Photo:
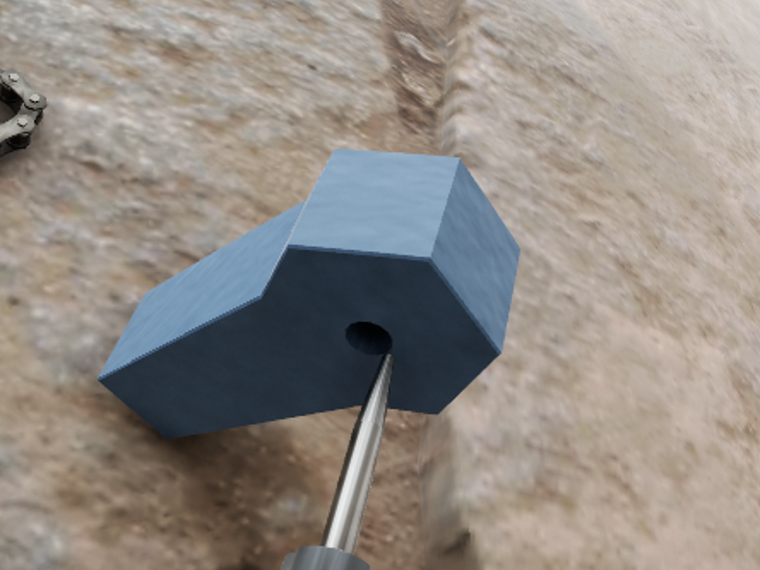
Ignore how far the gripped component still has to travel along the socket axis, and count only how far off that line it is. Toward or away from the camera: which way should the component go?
Toward the camera
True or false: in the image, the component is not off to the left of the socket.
True
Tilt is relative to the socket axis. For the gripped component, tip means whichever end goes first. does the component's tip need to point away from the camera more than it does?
no
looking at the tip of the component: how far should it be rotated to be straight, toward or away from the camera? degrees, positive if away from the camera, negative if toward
-6.4°
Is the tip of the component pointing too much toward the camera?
No
